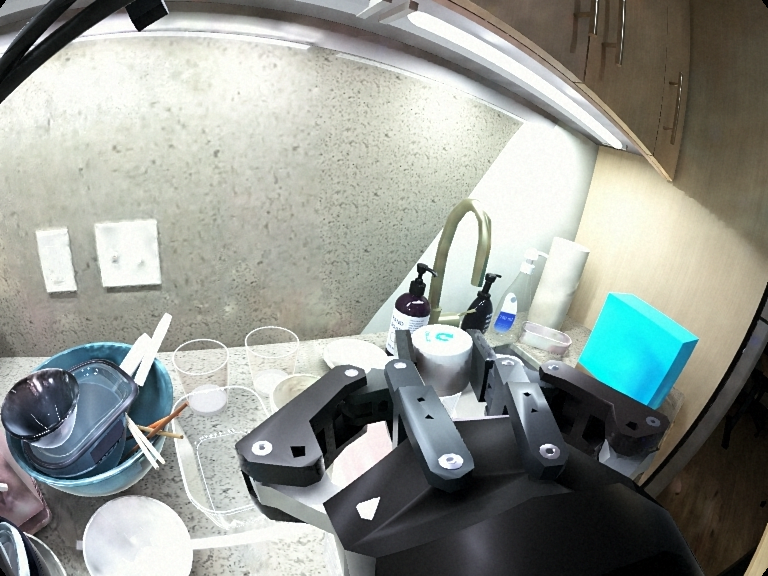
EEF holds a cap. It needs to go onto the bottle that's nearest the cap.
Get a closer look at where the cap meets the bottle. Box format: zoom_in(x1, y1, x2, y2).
zoom_in(390, 320, 490, 420)
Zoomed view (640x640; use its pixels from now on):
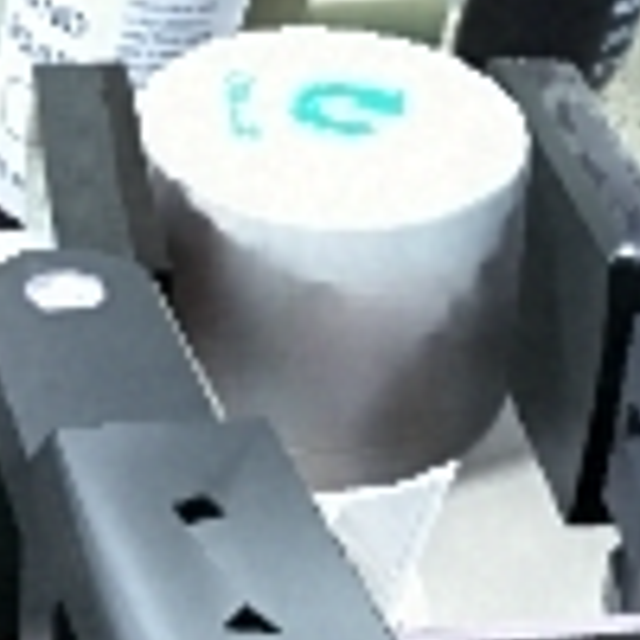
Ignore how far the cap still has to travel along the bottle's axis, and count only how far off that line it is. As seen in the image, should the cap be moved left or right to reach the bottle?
Right
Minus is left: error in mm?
-1.6 mm
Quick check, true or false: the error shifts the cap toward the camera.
True
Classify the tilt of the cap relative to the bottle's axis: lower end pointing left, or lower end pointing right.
Right
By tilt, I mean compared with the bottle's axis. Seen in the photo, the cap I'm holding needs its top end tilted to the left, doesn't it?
No
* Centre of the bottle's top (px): [318, 389]
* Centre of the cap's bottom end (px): [305, 367]
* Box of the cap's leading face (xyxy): [100, 256, 505, 496]
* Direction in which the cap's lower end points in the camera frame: [-0.02, 0.93, 0.36]
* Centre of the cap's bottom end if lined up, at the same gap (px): [330, 357]
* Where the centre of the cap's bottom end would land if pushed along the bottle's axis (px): [294, 400]
